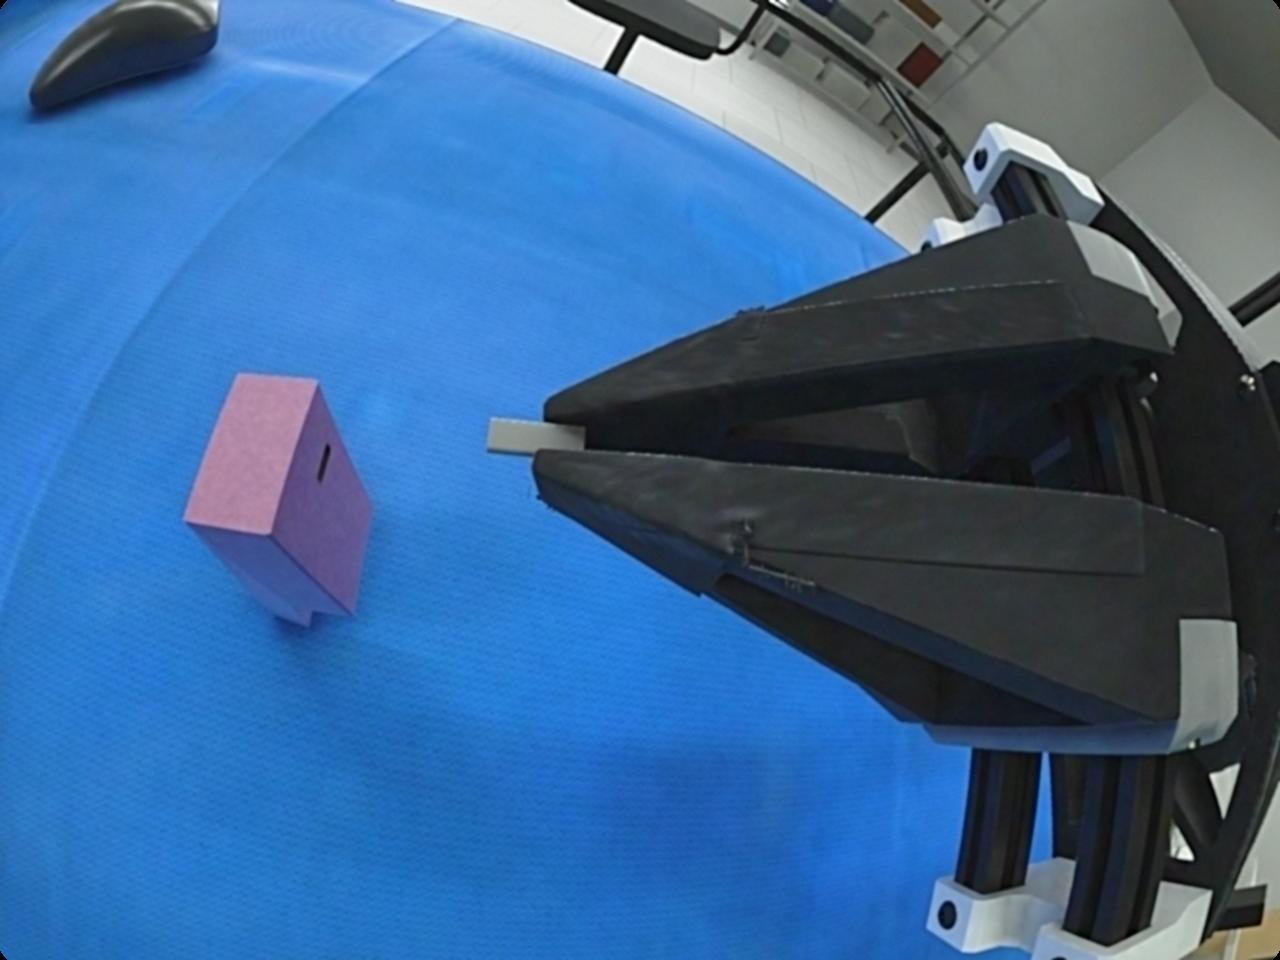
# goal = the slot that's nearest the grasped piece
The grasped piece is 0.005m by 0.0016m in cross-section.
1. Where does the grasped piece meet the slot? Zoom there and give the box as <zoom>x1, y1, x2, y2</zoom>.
<zoom>270, 210, 700, 640</zoom>
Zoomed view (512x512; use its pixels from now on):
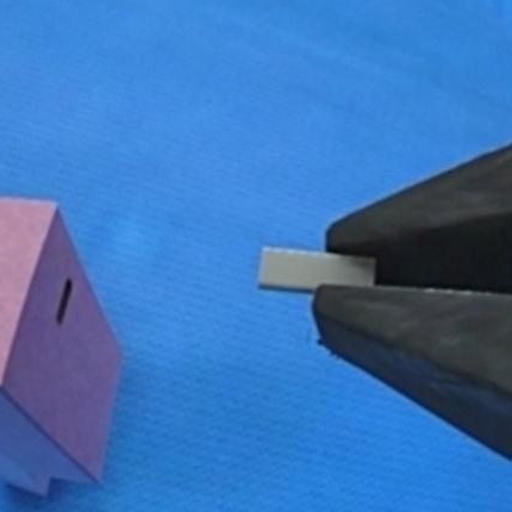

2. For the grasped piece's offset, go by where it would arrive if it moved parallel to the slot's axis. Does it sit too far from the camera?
No.

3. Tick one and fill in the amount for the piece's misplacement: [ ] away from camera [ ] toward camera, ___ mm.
Toward camera, 0.8 mm

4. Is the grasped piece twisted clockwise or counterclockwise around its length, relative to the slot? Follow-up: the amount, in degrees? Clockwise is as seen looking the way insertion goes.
8 deg counterclockwise

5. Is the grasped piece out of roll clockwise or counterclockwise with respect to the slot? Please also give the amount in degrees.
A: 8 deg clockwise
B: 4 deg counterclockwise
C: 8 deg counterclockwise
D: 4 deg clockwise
C

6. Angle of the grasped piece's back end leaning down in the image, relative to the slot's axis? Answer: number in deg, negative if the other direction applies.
-1
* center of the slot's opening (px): (64,301)
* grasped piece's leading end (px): (261,268)
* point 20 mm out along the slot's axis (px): (223,319)
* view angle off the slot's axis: 69 deg
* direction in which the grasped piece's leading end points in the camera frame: [-0.98, -0.09, -0.18]
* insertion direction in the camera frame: [-0.97, -0.11, -0.20]
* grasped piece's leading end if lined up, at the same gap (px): (255,323)
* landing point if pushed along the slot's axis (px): (68,247)
